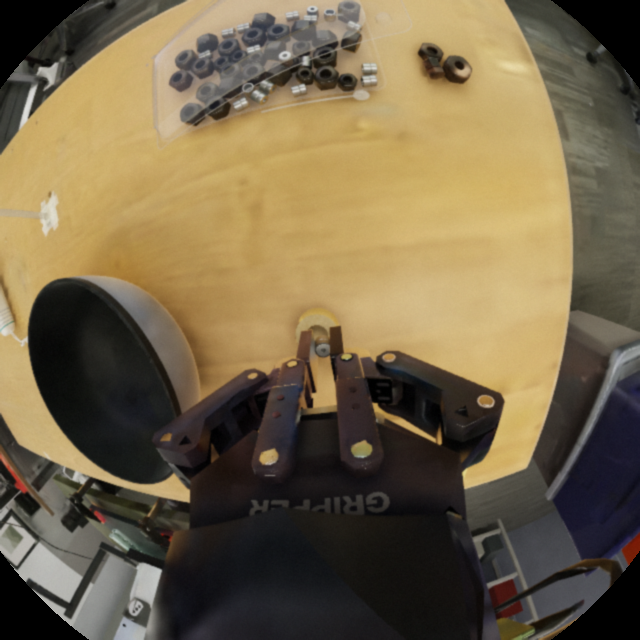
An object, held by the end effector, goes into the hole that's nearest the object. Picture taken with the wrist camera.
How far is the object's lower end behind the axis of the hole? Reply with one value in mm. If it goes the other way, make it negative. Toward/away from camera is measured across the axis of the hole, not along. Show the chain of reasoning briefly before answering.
Leading end at [323, 342], hole at [317, 335]
Gap along the axis ≈ 22.8 mm
Pushed straight in, it lands at [324, 329]
Its miss has a component of 6.8 px toward the viewer
Scale that way ≈ 1.32 px/mm
Offset = 6.8 / 1.32 = 5.2 mm
=> -5.2
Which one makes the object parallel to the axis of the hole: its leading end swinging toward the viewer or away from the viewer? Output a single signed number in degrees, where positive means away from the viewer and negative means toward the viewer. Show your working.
Leading end at [323, 342]
10 mm back along its center line: [323, 350]
If it were straight, that would be at [322, 349]
The difference has a component of 0.9 px away from the viewer
At about 1.54 px/mm, that's 0.9 / 1.54 = 0.6 mm
Its tail end leans asin(0.6 / 10) = 3° that way, so its leading end points toward the viewer
=> 3
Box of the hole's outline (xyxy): [306, 325, 327, 345]
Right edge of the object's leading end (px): [331, 343]
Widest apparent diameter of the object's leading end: 17 px
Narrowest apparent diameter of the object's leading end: 15 px
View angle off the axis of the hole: 22°
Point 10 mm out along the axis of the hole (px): [316, 340]
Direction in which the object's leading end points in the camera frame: [0.00, -0.38, 0.92]
